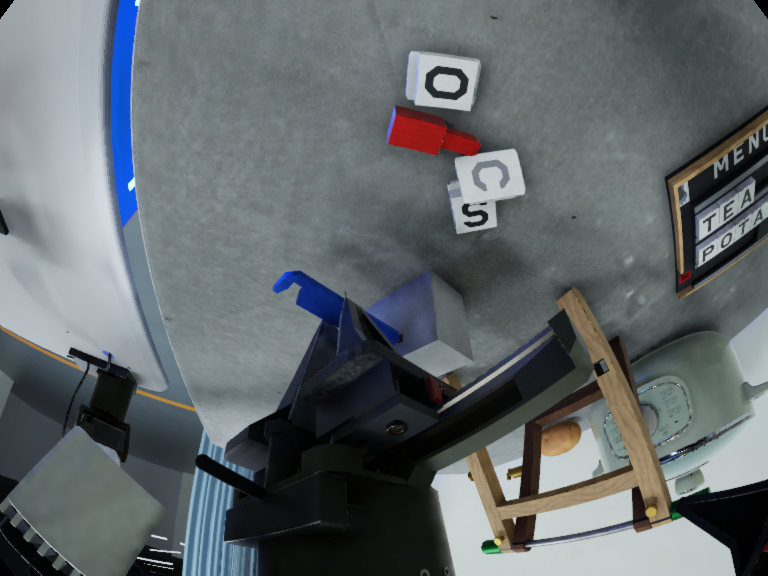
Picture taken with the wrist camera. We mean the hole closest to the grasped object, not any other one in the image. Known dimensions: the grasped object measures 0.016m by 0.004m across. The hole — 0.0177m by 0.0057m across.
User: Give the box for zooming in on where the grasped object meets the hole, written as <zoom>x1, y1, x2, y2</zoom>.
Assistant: <zoom>300, 270, 420, 390</zoom>
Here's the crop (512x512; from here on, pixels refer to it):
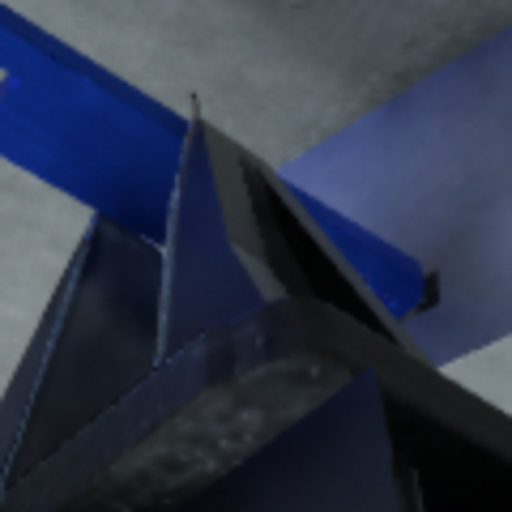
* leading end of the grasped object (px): (394, 311)
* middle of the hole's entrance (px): (391, 309)
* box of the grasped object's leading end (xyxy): [358, 275, 431, 346]
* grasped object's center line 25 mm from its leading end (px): (262, 236)
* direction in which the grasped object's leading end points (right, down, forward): [0.69, 0.48, 0.54]
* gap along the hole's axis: 2.6 mm
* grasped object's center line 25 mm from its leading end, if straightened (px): (260, 237)
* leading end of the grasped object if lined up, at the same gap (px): (379, 302)
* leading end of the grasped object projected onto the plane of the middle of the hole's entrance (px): (406, 318)

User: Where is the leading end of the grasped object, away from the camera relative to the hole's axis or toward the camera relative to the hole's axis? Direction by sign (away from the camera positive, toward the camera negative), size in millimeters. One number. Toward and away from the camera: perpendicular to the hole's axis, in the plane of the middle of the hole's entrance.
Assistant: -3.8

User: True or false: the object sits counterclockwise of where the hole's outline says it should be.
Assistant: True.

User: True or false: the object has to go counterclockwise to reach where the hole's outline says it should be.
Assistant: False.

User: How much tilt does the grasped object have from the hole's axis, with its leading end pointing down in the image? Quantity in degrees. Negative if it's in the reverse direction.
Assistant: 0
